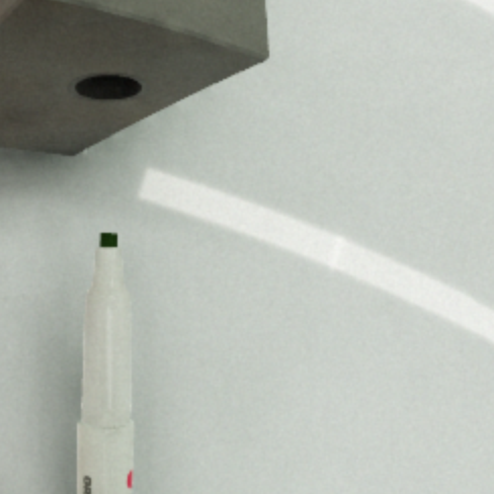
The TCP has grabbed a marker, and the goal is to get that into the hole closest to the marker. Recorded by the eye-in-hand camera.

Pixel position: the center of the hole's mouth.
[108, 88]
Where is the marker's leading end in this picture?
[108, 233]
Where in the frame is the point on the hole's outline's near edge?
[108, 75]
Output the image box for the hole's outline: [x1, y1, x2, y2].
[74, 75, 141, 99]
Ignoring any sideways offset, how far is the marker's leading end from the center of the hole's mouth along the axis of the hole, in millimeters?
24.0 mm
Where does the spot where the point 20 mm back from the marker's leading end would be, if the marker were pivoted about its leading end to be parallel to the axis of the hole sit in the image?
[109, 350]
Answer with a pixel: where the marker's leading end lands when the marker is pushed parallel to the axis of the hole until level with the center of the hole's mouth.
[108, 101]
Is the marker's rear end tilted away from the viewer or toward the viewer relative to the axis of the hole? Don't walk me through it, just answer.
Away
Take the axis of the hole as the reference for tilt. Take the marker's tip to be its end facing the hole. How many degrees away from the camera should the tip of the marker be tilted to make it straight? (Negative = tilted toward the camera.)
11°
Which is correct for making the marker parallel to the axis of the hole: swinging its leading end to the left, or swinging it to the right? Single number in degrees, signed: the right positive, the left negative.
-1
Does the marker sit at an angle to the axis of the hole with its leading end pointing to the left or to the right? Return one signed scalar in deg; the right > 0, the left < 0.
1
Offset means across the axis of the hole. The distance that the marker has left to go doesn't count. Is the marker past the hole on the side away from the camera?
Yes
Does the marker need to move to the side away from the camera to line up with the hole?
No
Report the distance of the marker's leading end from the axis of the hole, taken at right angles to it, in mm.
6.3 mm
